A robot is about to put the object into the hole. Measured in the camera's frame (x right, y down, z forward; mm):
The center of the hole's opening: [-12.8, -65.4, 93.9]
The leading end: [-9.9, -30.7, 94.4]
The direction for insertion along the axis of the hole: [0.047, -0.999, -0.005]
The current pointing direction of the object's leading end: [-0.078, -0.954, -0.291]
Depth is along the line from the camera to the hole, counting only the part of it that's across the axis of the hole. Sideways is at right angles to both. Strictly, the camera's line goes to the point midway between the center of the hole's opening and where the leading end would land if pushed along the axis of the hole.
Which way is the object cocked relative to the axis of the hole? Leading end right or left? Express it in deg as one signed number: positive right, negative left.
-9

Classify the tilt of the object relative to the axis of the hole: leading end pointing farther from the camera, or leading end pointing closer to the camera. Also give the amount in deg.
Closer, 16°

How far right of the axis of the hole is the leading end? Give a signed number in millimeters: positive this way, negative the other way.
4.6
